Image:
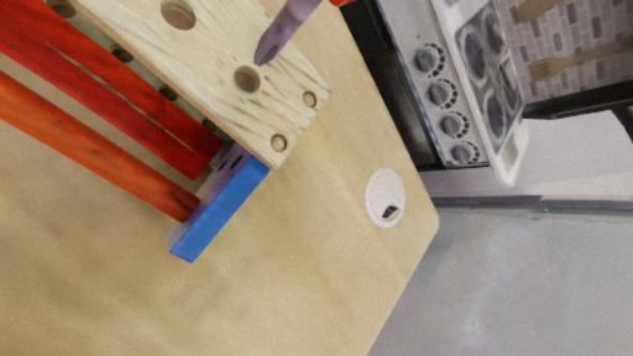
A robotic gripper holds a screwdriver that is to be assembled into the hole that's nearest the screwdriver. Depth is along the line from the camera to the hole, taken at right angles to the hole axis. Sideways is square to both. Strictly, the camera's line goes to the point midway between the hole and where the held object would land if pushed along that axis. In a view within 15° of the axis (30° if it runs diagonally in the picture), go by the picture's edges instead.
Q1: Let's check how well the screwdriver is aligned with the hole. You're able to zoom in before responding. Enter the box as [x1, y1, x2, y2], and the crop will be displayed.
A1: [180, 0, 310, 130]
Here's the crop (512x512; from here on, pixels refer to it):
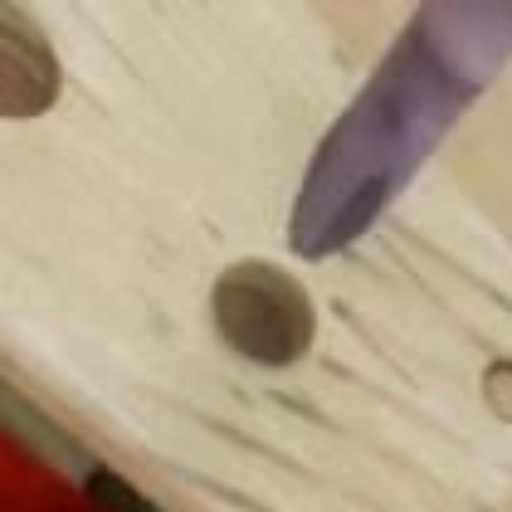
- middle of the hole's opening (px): (265, 310)
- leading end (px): (302, 245)
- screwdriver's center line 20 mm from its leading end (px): (376, 148)
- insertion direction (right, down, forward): [-0.57, 0.04, 0.82]
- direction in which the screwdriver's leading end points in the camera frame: [-0.60, 0.16, 0.78]
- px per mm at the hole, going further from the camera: 6.3
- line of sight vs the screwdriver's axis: 41.3°
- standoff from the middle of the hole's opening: 14.4 mm
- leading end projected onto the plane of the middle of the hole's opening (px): (264, 290)

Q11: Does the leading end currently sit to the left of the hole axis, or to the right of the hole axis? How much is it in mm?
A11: 1.7 mm left

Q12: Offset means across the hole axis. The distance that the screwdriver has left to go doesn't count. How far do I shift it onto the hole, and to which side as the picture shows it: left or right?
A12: 1.7 mm to the right

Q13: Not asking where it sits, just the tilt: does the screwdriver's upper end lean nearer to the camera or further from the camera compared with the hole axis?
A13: further

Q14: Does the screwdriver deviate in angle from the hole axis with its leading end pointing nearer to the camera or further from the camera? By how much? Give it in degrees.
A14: 7.5° nearer

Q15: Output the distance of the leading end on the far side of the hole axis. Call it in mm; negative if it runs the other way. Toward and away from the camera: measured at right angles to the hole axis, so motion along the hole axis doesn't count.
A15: 2.2

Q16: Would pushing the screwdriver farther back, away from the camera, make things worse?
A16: Yes
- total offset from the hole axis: 2.8 mm
